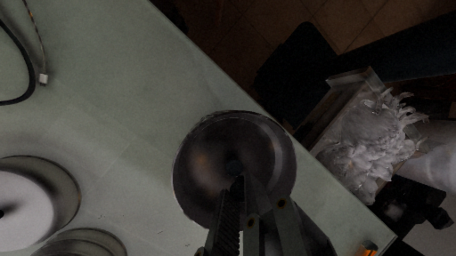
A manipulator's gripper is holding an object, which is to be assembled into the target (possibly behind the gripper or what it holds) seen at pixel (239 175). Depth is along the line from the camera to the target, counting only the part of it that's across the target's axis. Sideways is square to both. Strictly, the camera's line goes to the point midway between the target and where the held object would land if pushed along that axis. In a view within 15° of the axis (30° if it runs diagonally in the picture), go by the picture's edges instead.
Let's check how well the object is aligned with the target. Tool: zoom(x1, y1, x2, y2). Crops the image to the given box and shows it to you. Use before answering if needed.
zoom(120, 6, 370, 256)
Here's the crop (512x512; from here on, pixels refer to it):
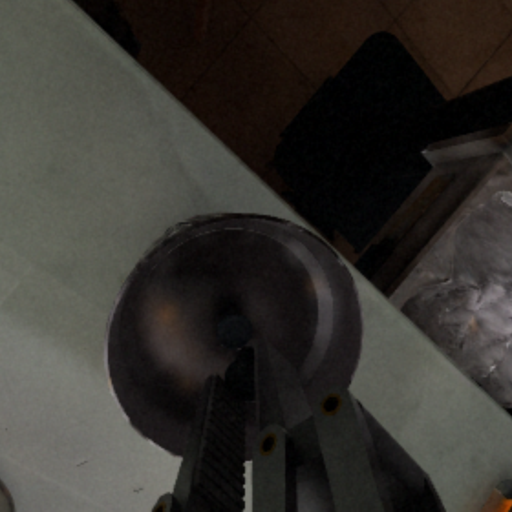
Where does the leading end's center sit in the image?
(248, 359)
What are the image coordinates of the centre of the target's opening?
(244, 347)
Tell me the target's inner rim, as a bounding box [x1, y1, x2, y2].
[110, 219, 361, 461]
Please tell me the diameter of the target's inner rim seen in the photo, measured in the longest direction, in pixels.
259 px
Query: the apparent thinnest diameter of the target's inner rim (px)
234 px
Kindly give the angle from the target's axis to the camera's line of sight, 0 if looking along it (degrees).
30.8°
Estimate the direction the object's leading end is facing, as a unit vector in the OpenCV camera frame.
[0.07, -0.25, 0.97]
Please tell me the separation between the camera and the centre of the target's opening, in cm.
17.5 cm
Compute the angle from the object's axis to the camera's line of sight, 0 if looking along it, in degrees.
35.8°
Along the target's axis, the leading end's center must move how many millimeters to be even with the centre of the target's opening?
13.0 mm
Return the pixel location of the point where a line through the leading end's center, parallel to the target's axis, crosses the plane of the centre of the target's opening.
(243, 347)
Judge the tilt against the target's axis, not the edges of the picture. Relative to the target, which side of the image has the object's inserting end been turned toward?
Right
